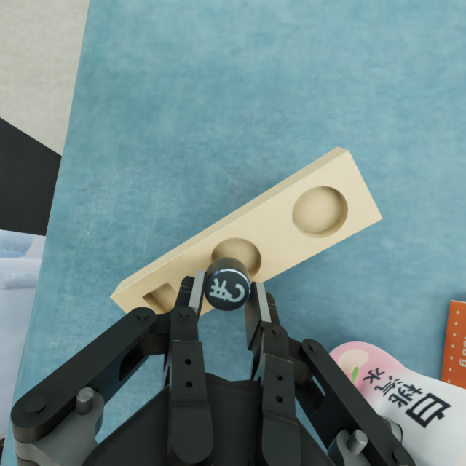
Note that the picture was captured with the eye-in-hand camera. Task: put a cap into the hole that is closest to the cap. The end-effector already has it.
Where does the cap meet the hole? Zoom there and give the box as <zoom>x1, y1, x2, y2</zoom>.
<zoom>170, 200, 300, 330</zoom>
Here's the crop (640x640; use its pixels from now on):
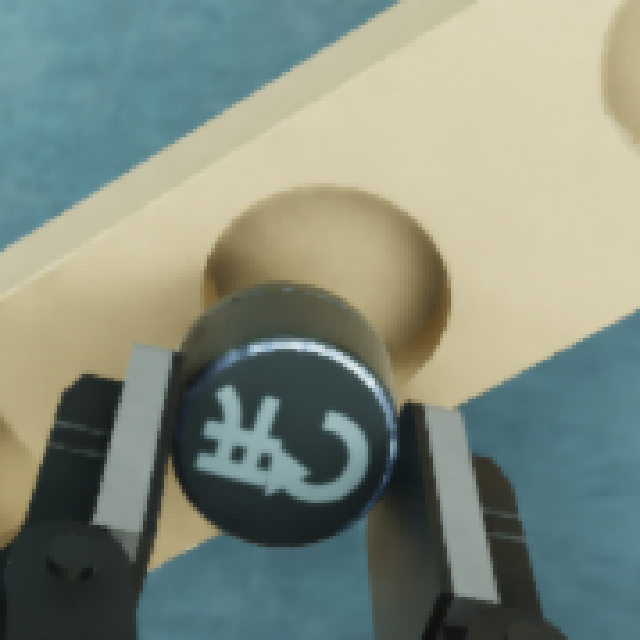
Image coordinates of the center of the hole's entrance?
(325, 299)
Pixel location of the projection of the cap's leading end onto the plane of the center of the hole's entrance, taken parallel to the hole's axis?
(286, 334)
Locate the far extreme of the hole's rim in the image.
(315, 406)
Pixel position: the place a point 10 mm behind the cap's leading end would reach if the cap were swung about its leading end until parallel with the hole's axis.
(276, 426)
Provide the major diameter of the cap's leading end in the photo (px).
222 px
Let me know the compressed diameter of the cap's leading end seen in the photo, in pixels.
206 px
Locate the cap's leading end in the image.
(280, 385)
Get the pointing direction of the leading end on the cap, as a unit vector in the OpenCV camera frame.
[-0.06, -0.25, 0.97]
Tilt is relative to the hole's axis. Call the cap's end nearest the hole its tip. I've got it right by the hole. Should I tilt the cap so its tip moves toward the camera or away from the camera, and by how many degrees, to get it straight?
Tip toward the camera, 9°
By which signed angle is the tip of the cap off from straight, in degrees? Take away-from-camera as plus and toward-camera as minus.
+9°
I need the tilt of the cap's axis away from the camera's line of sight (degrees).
24°
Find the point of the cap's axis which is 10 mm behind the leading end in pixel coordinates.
(283, 416)
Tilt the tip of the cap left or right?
Right
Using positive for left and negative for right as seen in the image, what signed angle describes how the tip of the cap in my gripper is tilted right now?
5°
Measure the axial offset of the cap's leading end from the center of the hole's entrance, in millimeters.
14.2 mm
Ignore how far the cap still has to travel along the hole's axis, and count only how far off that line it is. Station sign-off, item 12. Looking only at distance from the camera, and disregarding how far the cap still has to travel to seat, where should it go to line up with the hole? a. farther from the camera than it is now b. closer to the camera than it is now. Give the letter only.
b
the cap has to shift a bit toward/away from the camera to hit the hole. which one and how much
toward, 6.3 mm
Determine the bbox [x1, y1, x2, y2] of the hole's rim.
[202, 185, 450, 406]
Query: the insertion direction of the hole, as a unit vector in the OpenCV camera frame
[0.04, -0.38, 0.92]
